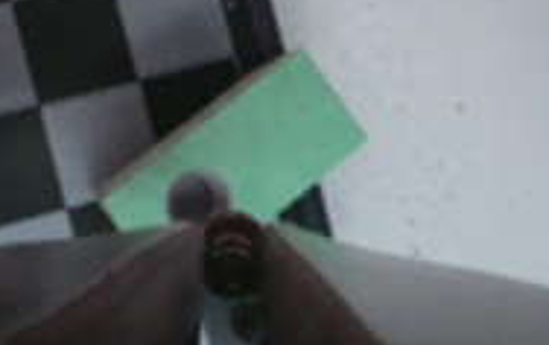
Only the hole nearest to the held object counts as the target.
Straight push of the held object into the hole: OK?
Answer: No. Swing the held object's rear end 15.0° right and 4.4° toward the top of the picture, pivoting on its leading end. Move the held object 5 mm toward the top of the picture. Then guide it straight in.
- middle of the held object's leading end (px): (231, 245)
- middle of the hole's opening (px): (198, 204)
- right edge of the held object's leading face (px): (268, 246)
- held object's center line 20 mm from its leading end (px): (231, 275)
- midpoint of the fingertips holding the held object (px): (232, 269)
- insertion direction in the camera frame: [-0.15, 0.04, 0.99]
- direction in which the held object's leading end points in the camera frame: [0.12, -0.04, 0.99]
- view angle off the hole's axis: 12.7°
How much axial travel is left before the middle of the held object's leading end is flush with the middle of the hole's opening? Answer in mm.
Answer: Hard to tell from nearly end-on: about 18 to 32 mm. A look from the side would settle it.
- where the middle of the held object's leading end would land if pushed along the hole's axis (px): (197, 229)
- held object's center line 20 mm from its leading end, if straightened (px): (270, 264)
